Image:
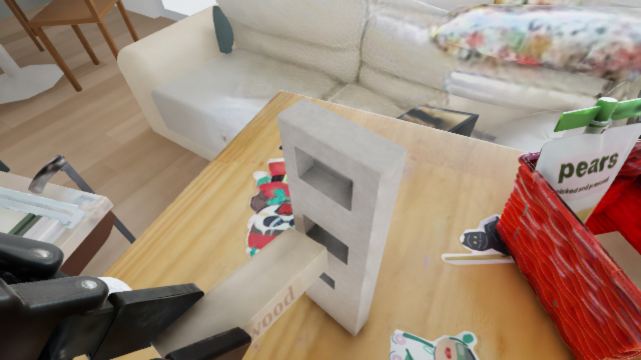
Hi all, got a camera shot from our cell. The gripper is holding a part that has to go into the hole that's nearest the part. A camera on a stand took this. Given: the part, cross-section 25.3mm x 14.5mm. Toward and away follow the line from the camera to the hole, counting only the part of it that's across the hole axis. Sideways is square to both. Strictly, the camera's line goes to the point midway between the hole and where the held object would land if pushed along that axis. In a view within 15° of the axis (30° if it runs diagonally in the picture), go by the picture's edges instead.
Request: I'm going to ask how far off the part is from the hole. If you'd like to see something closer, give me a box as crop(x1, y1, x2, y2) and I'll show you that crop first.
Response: crop(150, 100, 410, 360)
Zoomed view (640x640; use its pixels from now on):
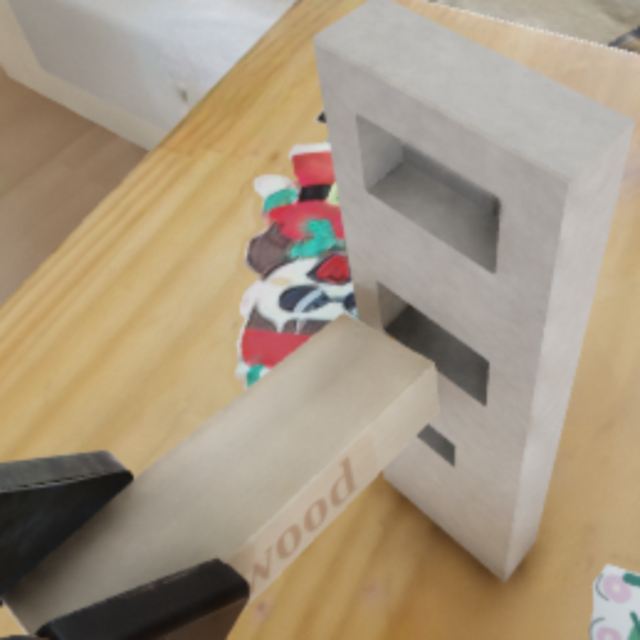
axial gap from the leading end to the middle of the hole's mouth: 8.4 mm
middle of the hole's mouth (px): (431, 343)
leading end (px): (391, 360)
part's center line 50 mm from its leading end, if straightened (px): (198, 552)
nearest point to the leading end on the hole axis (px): (404, 371)

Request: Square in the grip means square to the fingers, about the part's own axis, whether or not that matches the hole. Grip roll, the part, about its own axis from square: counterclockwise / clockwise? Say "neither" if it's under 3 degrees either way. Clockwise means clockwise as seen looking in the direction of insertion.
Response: counterclockwise

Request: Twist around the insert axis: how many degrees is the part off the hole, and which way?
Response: 11°, counterclockwise

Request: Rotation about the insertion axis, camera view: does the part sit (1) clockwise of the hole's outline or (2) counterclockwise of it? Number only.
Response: 2
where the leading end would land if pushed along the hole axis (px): (418, 333)

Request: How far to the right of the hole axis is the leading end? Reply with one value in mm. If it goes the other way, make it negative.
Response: -3.5

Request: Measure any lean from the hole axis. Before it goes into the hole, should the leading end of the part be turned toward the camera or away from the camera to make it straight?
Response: toward

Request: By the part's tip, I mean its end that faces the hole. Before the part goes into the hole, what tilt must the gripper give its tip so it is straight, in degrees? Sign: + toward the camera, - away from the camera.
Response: +9°
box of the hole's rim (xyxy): [376, 279, 489, 407]
